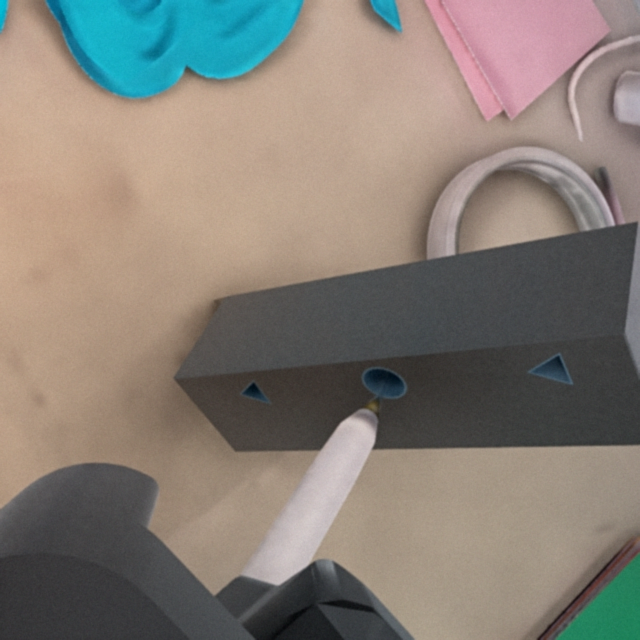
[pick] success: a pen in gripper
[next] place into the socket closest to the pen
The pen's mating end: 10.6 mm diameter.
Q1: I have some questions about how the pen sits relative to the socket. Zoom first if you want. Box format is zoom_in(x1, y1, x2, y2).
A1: zoom_in(260, 290, 500, 530)
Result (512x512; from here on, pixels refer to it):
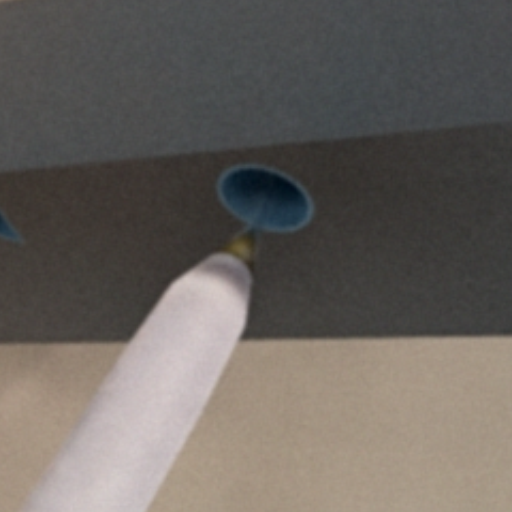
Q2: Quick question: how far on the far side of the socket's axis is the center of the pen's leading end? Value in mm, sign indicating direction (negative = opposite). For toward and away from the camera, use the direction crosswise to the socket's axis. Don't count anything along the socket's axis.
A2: -4
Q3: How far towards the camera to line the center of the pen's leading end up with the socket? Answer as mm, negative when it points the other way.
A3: -4
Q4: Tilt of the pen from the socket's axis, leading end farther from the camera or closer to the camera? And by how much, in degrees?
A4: 11° farther
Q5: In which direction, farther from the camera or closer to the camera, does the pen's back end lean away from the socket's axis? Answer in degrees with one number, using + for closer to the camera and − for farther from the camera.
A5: +11
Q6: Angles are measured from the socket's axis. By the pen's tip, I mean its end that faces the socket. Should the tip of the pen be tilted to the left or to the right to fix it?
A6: The tip should be tilted to the left.
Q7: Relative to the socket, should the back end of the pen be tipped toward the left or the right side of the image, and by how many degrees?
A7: Toward the right side, 7 degrees
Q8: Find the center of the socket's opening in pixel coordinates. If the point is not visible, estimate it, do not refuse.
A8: (264, 198)
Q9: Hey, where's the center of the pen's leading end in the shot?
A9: (256, 225)
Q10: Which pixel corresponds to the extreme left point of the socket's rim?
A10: (222, 181)
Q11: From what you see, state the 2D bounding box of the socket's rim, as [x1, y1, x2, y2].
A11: [221, 167, 308, 228]
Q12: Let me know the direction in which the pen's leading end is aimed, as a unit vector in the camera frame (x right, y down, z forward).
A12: [0.42, -0.50, 0.76]
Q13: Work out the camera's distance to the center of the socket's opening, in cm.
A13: 20.3 cm
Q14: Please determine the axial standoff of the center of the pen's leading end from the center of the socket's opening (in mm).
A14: 8
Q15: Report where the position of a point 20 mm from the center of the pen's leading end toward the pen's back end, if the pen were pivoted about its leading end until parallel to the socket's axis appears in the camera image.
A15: (205, 354)
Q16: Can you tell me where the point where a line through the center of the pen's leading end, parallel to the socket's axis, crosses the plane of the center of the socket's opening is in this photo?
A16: (274, 180)
